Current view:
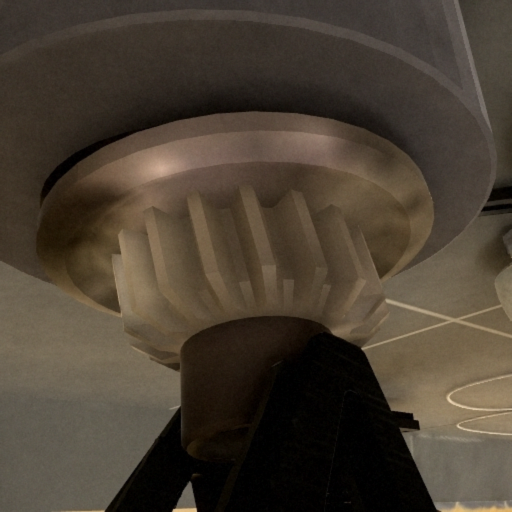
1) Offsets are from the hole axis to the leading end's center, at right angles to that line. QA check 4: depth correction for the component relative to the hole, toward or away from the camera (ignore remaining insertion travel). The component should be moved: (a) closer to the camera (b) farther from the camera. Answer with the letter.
b

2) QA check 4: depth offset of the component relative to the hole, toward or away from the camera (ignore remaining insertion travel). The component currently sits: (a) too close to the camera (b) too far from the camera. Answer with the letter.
a

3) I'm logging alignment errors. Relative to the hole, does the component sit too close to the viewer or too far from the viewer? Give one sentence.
It sits too close to the viewer.

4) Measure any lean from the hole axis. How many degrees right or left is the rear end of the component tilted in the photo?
4° right.

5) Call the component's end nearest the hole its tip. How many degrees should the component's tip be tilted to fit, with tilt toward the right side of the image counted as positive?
4°

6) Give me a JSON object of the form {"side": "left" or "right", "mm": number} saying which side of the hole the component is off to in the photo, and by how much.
{"side": "right", "mm": 4.3}

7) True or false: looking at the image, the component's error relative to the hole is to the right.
True

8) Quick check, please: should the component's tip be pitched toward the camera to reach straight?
Yes
